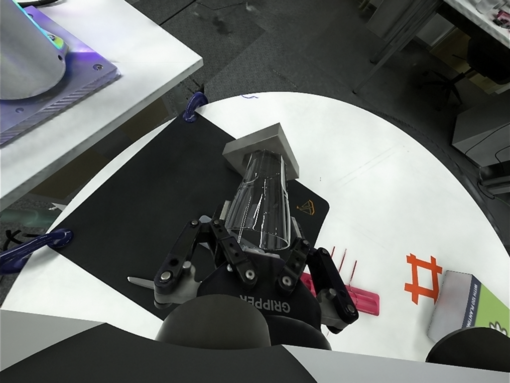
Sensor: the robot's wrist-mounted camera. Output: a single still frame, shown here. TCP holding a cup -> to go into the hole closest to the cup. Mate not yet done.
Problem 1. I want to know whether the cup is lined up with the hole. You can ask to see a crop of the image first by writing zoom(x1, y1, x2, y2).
zoom(210, 110, 370, 270)
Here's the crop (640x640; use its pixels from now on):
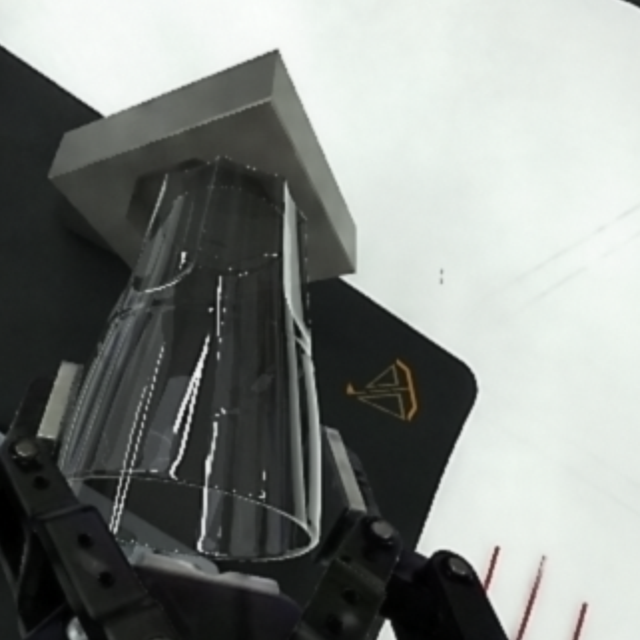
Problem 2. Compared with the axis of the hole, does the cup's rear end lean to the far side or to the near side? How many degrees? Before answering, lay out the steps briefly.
If it were straight, the cup would be seen about 47° from end-on
It's seen about 47° from end-on
Its rear end leans 47 - 47 = 0°
So: 0 degrees
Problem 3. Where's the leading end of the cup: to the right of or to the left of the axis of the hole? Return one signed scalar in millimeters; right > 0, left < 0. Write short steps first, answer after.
Leading end at [228, 214], hole at [202, 220]
Gap along the axis ≈ 6.0 mm
Pushed straight in, it lands at [229, 203]
Its miss has a component of 23.6 px right
Scale that way ≈ 2.46 px/mm
Offset = 23.6 / 2.46 = 9.6 mm
So: 9.6
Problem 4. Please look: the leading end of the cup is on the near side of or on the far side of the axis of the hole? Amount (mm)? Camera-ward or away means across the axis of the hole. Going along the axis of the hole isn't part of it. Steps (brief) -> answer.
Leading end at [228, 214], hole at [202, 220]
Gap along the axis ≈ 6.0 mm
Pushed straight in, it lands at [229, 203]
Its miss has a component of 21.5 px to the near side
Scale that way ≈ 1.71 px/mm
Offset = 21.5 / 1.71 = 12.6 mm
So: 12.6 mm to the near side
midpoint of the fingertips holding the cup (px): [192, 402]
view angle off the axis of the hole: 48 degrees
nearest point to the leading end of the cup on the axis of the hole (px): [200, 231]
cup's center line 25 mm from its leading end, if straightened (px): [219, 264]
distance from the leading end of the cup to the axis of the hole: 15.8 mm
